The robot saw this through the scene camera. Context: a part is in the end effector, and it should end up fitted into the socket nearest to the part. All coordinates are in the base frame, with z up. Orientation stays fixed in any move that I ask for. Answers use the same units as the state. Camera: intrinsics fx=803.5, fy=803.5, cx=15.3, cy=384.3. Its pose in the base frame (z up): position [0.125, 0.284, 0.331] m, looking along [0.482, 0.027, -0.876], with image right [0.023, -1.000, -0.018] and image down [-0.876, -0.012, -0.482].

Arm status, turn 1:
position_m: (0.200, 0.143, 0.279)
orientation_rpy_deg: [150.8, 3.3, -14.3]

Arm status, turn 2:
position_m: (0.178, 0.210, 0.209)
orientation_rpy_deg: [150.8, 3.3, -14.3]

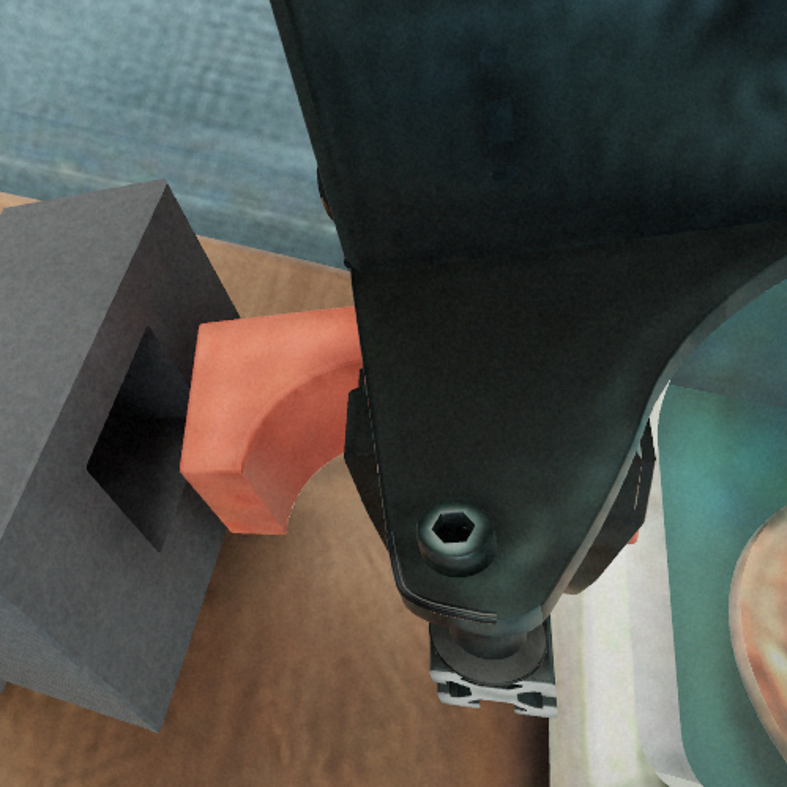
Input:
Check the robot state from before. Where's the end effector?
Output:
(0.178, 0.210, 0.209)
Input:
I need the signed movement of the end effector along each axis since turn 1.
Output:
(-0.022, 0.067, -0.070)
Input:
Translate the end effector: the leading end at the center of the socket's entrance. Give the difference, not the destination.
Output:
(-0.003, 0.011, 0.002)
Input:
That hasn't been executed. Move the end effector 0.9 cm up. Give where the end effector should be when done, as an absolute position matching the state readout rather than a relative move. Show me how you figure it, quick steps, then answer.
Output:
Now at (0.178, 0.210, 0.209)
Move by (0.000, 0.000, 0.009)
x: 0.178 + 0.000 = 0.178
y: 0.210 + 0.000 = 0.210
z: 0.209 + 0.009 = 0.218
Answer: (0.178, 0.210, 0.218)
